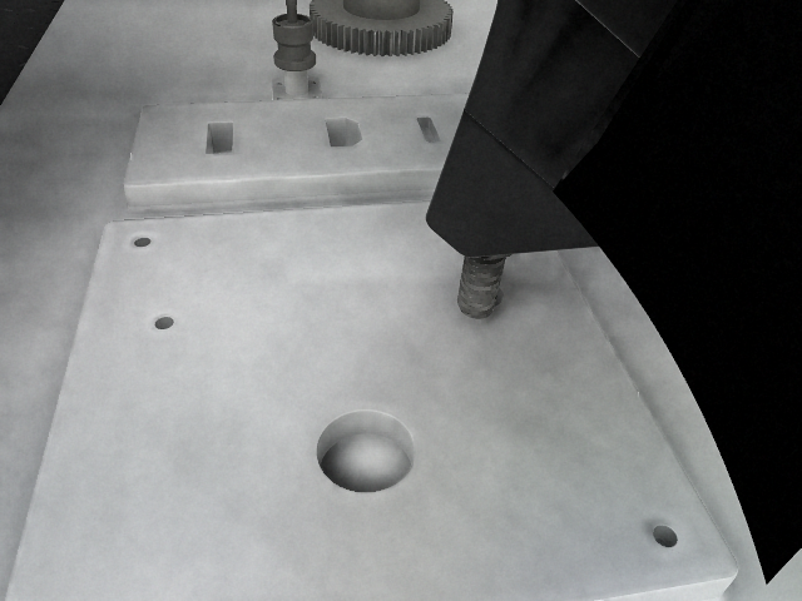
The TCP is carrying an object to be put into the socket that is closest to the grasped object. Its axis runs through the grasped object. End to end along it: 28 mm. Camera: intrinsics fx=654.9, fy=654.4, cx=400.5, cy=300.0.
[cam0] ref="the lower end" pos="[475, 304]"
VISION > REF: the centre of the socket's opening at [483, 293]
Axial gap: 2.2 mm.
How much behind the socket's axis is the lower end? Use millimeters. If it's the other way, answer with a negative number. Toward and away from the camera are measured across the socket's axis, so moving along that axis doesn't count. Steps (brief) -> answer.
Lower end at [475, 304], socket at [483, 293]
Gap along the axis ≈ 2.2 mm
Pushed straight in, it lands at [474, 312]
Its miss has a component of 19.8 px toward the viewer
Scale that way ≈ 2.94 px/mm
Offset = 19.8 / 2.94 = 6.7 mm
So: -6.7

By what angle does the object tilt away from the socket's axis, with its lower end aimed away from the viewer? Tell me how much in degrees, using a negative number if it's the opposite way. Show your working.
If it were straight, the object would be seen about 49° from end-on
It's seen about 42° from end-on
Its top leans 49 - 42 = 7° toward the viewer, so its lower end points away from the viewer
So: 7

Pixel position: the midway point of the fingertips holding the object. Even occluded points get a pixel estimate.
[468, 219]

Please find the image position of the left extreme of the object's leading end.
[456, 301]

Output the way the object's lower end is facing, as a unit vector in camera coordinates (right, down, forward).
[-0.04, 0.66, 0.75]
